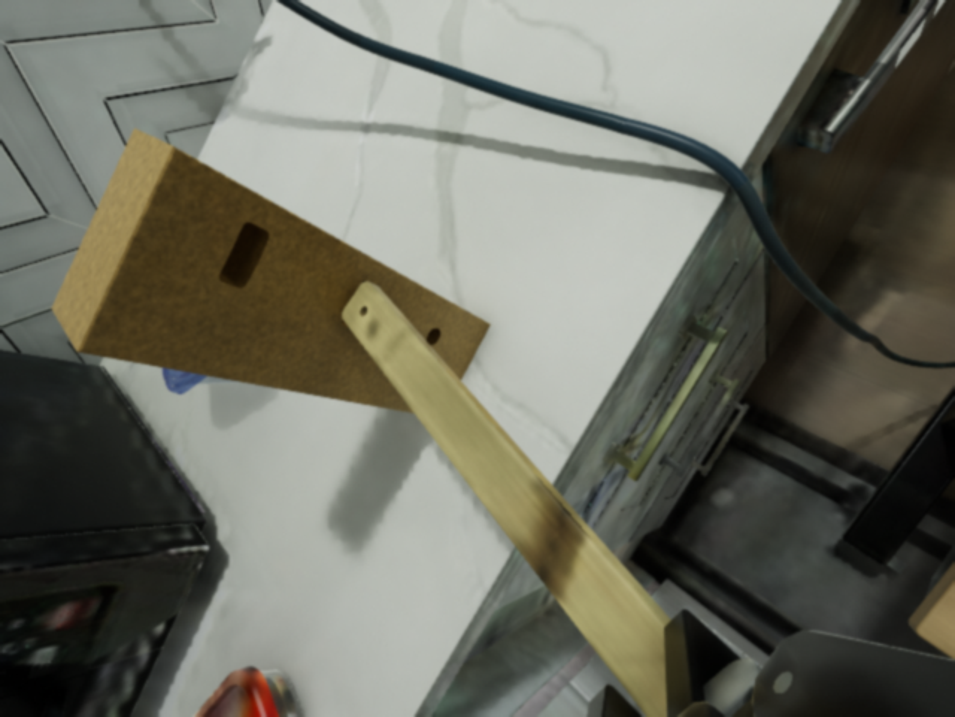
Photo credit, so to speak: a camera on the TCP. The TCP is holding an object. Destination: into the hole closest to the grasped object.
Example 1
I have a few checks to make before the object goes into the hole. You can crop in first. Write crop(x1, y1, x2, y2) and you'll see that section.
crop(270, 230, 500, 460)
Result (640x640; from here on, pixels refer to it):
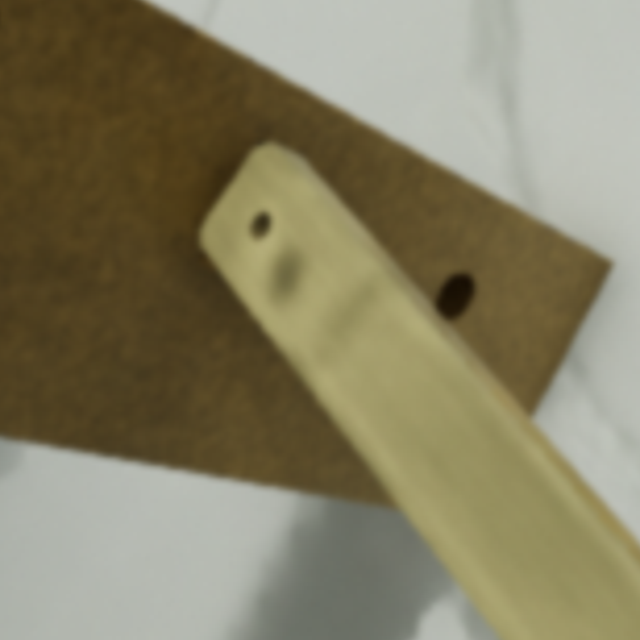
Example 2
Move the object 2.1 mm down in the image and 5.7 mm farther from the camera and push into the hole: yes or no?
No. Tilt the object's back end 13° up in the image and 3° farther from the camera, pivoting on its leading end. Then make that move, and push it straight in.
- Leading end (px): [244, 191]
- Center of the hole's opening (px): [251, 209]
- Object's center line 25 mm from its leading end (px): [308, 269]
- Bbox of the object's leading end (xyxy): [200, 141, 286, 238]
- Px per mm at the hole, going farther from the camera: 4.4
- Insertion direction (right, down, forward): [-0.72, -0.42, 0.55]
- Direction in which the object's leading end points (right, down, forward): [-0.57, -0.58, 0.59]
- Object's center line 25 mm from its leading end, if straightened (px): [333, 245]
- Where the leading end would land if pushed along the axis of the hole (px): [235, 186]
